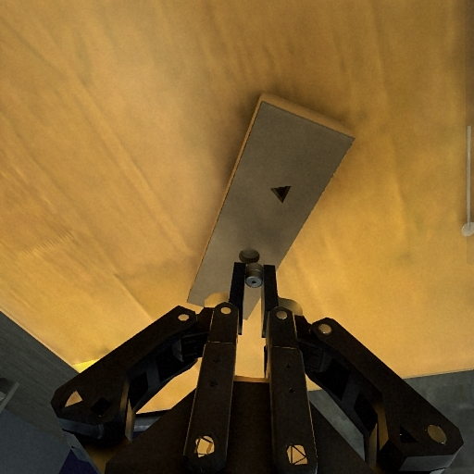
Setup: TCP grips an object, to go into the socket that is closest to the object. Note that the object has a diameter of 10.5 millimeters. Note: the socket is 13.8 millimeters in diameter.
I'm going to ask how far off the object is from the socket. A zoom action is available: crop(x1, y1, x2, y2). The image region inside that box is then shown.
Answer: crop(220, 200, 320, 300)
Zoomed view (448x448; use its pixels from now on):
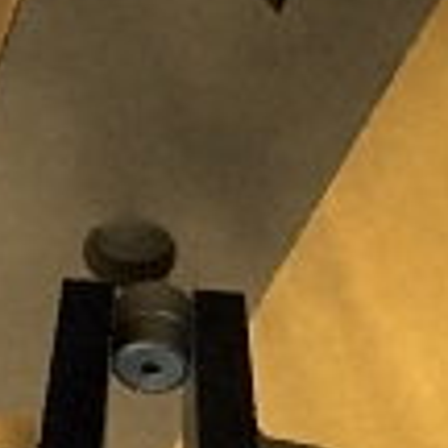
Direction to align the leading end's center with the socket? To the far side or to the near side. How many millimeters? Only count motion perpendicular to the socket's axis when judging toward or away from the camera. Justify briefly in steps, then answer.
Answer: Leading end at (154, 306), socket at (129, 254)
Gap along the axis ≈ 18.4 mm
Pushed straight in, it lands at (158, 222)
Its miss has a component of 34.0 px to the near side
Scale that way ≈ 5.33 px/mm
Offset = 34.0 / 5.33 = 6.4 mm
So: Far side, 6.4 mm
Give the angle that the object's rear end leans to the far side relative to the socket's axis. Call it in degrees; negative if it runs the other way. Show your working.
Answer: Leading end at (154, 306)
10 mm back along its center line: (150, 364)
If it were straight, that would be at (151, 359)
The difference has a component of 5.4 px to the far side
At about 5.68 px/mm, that's 5.4 / 5.68 = 1.0 mm
Its rear end leans asin(1.0 / 10) = 6° that way, so its leading end points to the near side
So: 6
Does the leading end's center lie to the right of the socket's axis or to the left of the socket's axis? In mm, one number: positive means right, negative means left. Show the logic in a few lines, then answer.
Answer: Leading end at (154, 306), socket at (129, 254)
Gap along the axis ≈ 18.4 mm
Pushed straight in, it lands at (158, 222)
Its miss has a component of 26.7 px right
Scale that way ≈ 6.84 px/mm
Offset = 26.7 / 6.84 = 3.9 mm
So: 3.9
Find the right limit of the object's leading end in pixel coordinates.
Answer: (193, 309)
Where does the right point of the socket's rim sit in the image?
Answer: (176, 257)
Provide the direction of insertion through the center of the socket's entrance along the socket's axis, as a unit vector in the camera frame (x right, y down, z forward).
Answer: [0.08, -0.58, 0.81]
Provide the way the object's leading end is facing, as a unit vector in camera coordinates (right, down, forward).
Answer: [0.09, -0.66, 0.75]
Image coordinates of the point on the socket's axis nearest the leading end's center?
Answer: (123, 339)
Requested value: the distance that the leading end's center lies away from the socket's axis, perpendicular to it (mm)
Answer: 7.5 mm
